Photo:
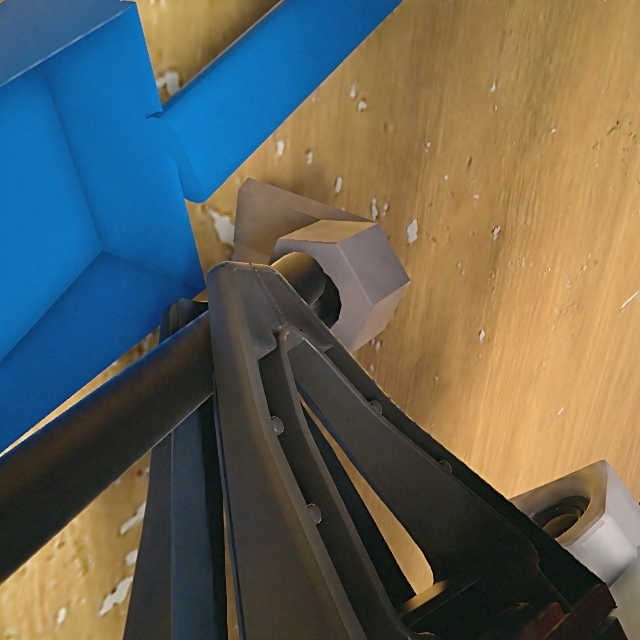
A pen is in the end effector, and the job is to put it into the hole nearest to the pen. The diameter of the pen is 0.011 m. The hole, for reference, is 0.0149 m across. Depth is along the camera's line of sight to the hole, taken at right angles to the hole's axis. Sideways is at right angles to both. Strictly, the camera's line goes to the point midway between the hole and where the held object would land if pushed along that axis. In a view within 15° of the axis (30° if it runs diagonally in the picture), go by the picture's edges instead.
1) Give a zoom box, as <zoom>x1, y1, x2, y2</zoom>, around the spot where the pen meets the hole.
<zoom>230, 180, 420, 370</zoom>
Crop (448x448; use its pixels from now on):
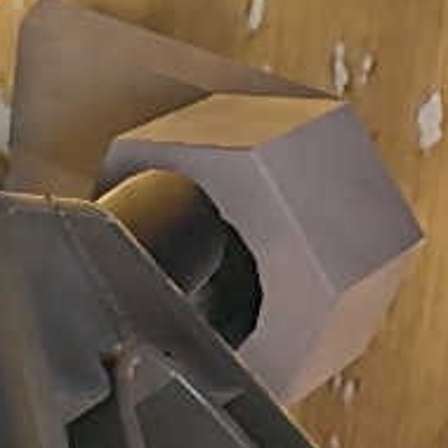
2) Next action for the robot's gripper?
Tilt the pen's back end 6° up in the image and 6° away from the camera, pivoting on its leading end. Move the pen 5.0 mm down in the image and 3.6 mm away from the camera. Then slide it straight in.
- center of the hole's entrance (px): (190, 281)
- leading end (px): (171, 226)
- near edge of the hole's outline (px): (250, 249)
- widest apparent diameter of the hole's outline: 166 px
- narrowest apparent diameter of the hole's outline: 131 px
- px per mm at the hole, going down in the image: 11.3
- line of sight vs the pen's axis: 31°
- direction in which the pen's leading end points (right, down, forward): [0.38, -0.37, 0.85]
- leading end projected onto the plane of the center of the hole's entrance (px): (191, 216)
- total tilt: 9°
